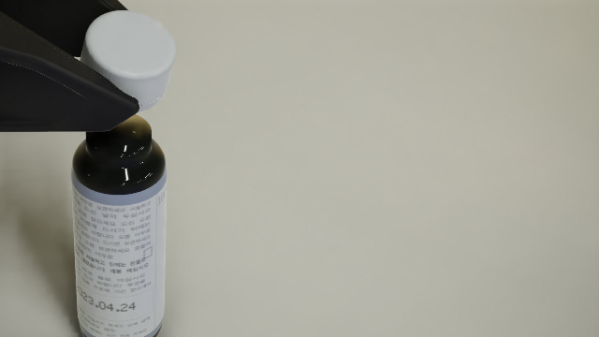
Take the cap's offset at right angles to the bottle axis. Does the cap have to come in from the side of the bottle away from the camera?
Yes

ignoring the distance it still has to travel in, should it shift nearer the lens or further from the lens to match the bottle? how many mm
nearer the lens, 3.2 mm

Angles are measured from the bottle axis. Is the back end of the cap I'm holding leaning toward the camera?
Yes.

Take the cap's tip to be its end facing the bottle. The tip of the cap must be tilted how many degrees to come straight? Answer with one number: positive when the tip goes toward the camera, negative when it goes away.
+14°

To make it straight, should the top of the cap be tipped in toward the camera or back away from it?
It should be tipped 14 degrees back away from the camera.

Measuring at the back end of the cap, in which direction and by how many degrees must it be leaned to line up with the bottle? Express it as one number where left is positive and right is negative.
+10°

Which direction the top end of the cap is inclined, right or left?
It is inclined to the right.

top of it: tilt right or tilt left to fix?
left

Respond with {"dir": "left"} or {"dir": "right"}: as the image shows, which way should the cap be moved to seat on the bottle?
{"dir": "left"}

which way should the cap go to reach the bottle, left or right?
left

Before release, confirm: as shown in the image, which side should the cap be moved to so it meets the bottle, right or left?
Left
